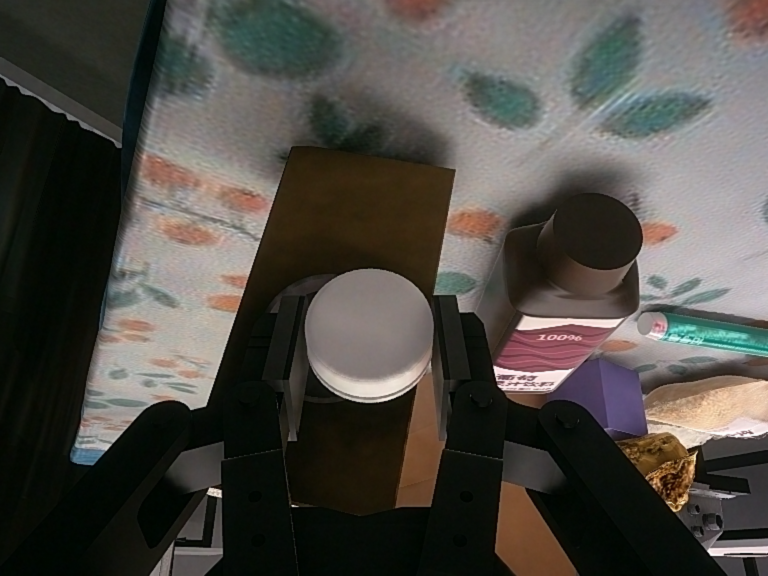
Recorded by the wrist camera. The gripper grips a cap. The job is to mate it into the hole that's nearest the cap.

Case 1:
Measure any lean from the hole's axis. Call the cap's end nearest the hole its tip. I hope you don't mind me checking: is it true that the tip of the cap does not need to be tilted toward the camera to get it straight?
Yes

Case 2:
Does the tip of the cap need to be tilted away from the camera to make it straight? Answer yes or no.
yes

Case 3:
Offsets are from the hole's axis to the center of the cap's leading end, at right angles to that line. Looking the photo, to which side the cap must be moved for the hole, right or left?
Left

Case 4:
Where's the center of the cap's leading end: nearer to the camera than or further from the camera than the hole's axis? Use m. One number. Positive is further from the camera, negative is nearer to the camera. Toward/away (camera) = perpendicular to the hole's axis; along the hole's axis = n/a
-0.0071

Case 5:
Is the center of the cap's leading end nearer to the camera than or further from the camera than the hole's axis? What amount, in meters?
Nearer, 0.0071 m
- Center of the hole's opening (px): (326, 335)
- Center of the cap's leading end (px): (370, 343)
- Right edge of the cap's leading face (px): (432, 334)
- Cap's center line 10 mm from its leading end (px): (369, 328)
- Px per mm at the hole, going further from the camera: 3.0
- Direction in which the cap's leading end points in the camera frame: [0.00, 0.50, 0.86]
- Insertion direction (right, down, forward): [-0.01, 0.43, 0.90]

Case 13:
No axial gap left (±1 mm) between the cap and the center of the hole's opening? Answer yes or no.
No
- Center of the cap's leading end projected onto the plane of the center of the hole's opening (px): (370, 350)
